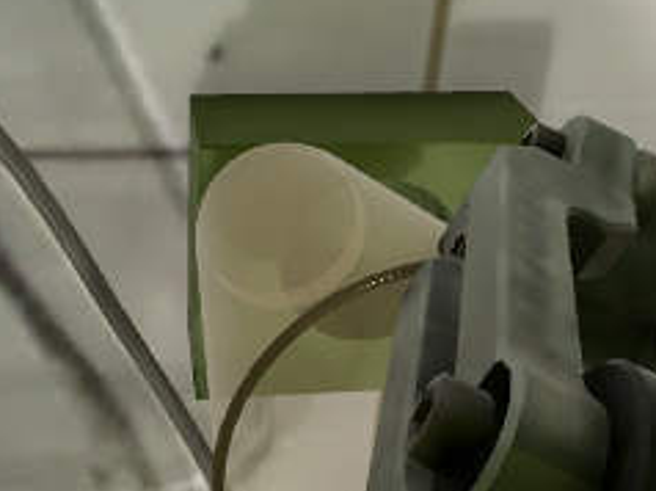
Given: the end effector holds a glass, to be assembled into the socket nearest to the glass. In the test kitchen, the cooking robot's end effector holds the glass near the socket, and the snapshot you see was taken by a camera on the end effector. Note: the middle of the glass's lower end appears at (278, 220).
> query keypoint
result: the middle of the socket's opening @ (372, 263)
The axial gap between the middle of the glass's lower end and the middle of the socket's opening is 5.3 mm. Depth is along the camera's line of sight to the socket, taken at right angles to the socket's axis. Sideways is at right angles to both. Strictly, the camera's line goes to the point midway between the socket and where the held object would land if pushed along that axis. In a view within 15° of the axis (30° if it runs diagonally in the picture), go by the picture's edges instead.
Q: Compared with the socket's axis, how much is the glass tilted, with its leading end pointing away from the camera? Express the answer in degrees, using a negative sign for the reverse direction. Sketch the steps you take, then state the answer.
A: Leading end at (278, 220)
50 mm back along its center line: (340, 320)
If it were straight, that would be at (316, 342)
The difference has a component of 10.8 px closer to the camera
At about 4.24 px/mm, that's 10.8 / 4.24 = 2.5 mm
Its rear end leans asin(2.5 / 50) = 3° that way, so its leading end points farther from the camera
Answer: 3
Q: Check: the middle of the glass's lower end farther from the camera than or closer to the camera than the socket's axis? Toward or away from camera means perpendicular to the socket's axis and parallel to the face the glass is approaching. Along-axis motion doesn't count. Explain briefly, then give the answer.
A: Leading end at (278, 220), socket at (372, 263)
Gap along the axis ≈ 5.3 mm
Pushed straight in, it lands at (275, 210)
Its miss has a component of 84.5 px closer to the camera
Scale that way ≈ 3.45 px/mm
Offset = 84.5 / 3.45 = 24.5 mm
Answer: closer
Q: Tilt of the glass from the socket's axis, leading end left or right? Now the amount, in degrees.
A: 7° left
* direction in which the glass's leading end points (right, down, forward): [-0.22, -0.35, 0.91]
